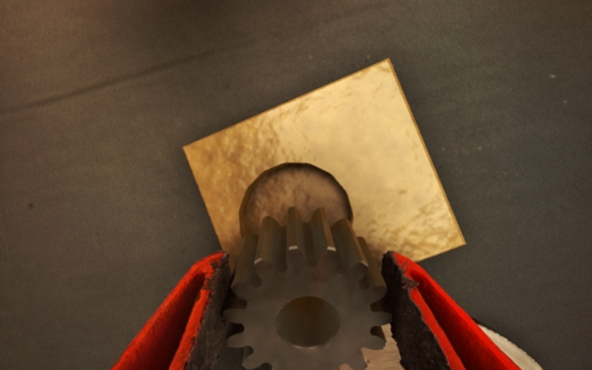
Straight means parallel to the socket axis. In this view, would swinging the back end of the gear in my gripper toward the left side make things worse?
No
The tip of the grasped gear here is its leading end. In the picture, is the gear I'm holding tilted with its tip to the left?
Yes
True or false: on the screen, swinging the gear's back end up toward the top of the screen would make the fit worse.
False
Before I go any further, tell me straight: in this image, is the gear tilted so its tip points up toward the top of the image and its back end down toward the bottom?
Yes
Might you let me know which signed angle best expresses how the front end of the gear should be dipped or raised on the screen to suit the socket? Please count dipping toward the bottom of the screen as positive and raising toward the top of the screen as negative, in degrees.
+17°
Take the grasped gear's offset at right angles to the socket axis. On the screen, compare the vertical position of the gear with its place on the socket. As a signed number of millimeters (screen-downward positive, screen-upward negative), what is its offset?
+13 mm
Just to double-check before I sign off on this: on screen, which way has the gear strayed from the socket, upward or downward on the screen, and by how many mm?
Downward, 13 mm
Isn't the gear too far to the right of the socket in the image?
Yes
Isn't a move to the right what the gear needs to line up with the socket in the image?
No
